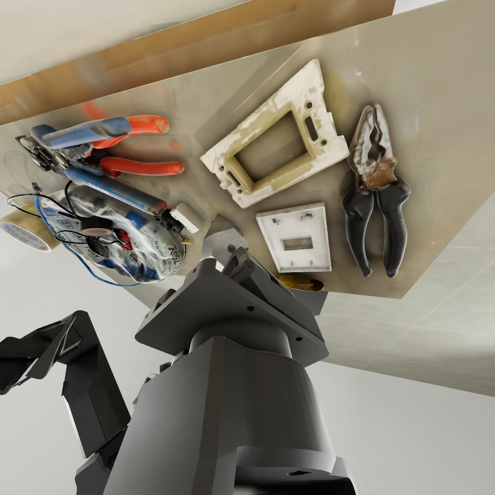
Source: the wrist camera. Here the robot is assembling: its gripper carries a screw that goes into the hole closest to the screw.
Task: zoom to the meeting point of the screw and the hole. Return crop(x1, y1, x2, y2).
crop(210, 200, 310, 300)
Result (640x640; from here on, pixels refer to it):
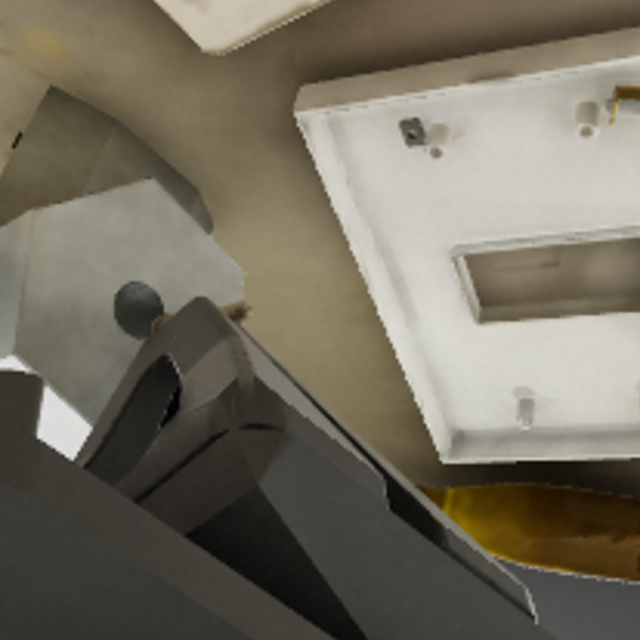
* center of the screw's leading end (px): [164, 333]
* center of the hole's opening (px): [139, 310]
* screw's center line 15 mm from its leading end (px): [213, 318]
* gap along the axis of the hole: 0.009 m
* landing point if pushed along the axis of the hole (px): [136, 342]
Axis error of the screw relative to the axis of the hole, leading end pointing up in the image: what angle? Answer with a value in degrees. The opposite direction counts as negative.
1
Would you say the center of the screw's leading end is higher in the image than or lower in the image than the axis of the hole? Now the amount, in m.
0.005 m lower
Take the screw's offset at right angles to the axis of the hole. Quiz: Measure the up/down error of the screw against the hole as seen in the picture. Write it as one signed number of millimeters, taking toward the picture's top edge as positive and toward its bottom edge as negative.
-5 mm
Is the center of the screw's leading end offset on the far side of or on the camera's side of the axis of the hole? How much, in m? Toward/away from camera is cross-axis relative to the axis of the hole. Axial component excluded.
0.003 m to the camera's side
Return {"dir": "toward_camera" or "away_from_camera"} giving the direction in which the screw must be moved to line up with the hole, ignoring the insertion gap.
{"dir": "away_from_camera"}
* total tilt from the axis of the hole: 1°
